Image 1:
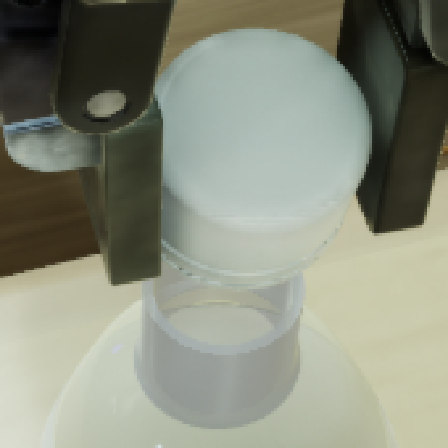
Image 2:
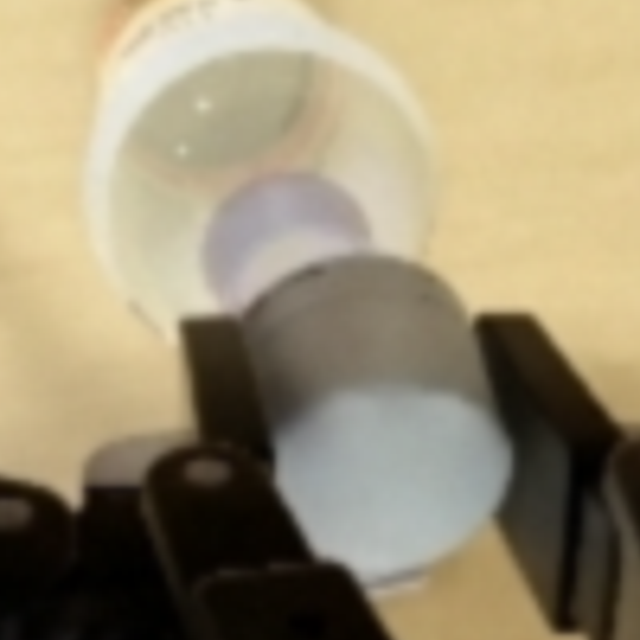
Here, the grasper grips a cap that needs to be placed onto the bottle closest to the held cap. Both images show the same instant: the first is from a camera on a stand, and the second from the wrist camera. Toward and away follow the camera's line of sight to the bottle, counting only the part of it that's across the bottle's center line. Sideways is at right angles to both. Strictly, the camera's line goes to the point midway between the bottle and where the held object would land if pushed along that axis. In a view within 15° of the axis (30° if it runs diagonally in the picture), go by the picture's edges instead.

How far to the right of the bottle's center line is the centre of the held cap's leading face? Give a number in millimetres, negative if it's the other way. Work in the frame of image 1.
+1.3

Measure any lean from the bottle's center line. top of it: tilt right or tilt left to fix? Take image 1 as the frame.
left

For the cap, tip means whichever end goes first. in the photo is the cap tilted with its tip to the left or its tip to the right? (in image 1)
left

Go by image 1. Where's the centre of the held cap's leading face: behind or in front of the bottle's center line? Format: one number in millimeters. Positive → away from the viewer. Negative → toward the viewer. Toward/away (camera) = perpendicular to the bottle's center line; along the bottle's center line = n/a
+1.8

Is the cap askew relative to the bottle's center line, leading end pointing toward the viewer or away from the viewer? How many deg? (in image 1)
15° away
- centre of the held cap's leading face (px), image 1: [235, 188]
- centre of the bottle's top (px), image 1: [223, 284]
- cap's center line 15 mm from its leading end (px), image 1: [246, 146]
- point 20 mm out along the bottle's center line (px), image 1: [225, 207]
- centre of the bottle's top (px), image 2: [309, 304]
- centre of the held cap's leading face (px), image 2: [348, 353]
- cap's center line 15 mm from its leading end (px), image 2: [368, 430]
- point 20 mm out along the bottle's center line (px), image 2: [331, 357]
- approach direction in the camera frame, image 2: [-0.06, -0.26, 0.96]
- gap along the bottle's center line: 22.2 mm
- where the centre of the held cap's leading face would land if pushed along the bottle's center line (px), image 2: [321, 295]
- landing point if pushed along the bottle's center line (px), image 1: [232, 275]

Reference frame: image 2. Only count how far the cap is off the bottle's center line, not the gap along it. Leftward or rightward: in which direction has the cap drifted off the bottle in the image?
Rightward

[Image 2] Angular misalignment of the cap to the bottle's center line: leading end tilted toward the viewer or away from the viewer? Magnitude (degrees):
14° toward
